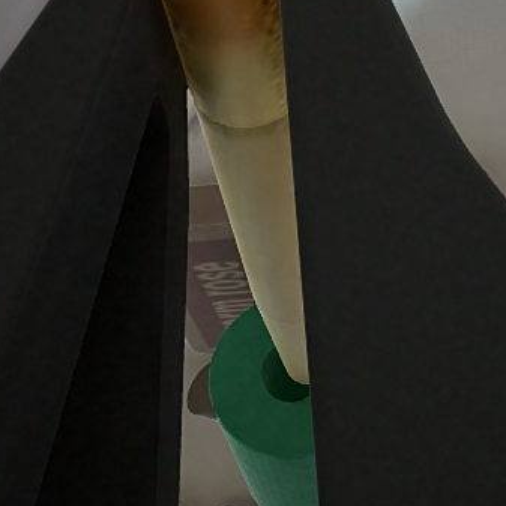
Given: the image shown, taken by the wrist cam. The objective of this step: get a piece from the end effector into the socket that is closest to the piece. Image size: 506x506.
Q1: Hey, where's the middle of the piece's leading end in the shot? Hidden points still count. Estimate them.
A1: (308, 362)
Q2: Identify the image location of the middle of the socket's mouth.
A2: (291, 371)
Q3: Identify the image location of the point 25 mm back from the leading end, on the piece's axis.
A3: (293, 303)
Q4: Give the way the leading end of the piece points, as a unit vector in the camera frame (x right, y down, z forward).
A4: [0.07, 0.59, 0.81]
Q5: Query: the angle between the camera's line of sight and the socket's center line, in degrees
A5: 23
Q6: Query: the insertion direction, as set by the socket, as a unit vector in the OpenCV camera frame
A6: [0.08, 0.65, 0.76]
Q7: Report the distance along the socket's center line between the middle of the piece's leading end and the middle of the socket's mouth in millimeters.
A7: 18.2 mm
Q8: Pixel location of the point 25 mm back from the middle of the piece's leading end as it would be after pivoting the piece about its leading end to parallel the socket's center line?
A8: (291, 289)
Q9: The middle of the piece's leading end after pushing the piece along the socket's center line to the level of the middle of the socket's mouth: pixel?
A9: (318, 406)
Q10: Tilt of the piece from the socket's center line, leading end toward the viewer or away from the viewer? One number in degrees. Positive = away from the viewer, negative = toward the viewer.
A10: +5
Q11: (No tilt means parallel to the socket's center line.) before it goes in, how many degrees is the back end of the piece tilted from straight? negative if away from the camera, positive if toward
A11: +5°
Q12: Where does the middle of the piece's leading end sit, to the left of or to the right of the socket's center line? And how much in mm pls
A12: 3.1 mm right
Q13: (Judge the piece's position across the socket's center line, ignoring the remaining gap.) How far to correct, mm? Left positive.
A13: 3.1 mm
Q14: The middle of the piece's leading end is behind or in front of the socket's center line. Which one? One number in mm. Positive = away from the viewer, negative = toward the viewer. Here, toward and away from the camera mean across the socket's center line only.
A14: -7.1
